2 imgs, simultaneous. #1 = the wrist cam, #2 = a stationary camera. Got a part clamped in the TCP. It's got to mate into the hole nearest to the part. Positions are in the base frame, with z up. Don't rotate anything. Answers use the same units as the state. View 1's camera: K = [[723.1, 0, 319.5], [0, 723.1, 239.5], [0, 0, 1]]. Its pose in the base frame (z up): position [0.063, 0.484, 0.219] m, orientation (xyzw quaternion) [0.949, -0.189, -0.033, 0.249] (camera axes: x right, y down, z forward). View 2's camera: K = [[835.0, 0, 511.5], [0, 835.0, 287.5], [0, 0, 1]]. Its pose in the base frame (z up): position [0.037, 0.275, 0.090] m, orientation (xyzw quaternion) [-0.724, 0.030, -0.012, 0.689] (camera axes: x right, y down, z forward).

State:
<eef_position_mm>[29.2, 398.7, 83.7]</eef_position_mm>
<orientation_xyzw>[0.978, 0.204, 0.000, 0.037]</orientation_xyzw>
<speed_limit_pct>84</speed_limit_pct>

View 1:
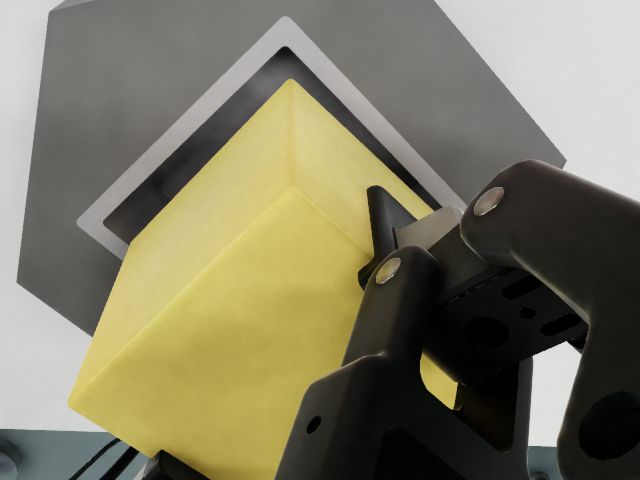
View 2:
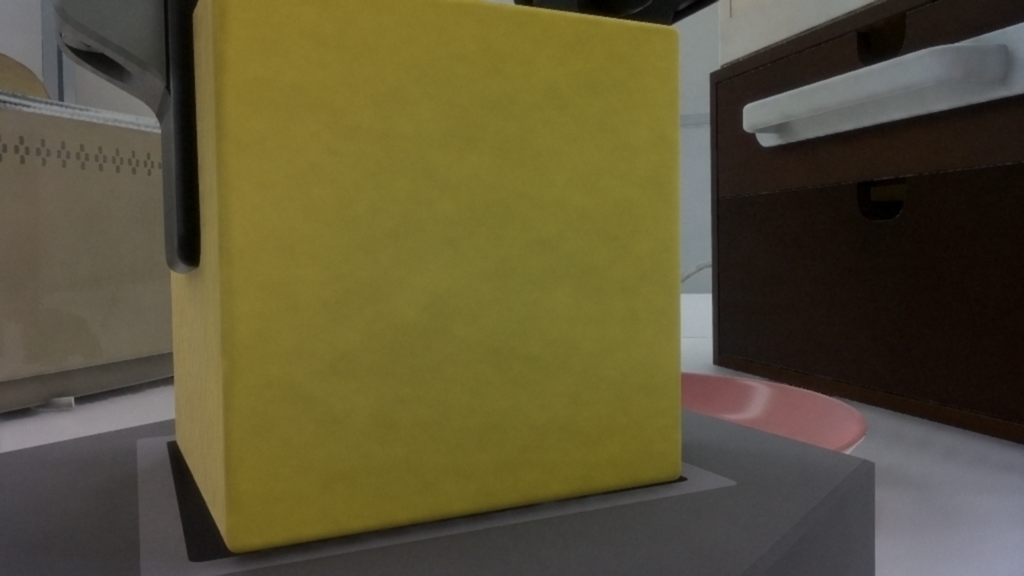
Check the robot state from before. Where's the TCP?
[29.2, 398.7, 83.7]

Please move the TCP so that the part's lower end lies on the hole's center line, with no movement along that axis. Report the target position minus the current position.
[-1.4, 4.3, 0.0]
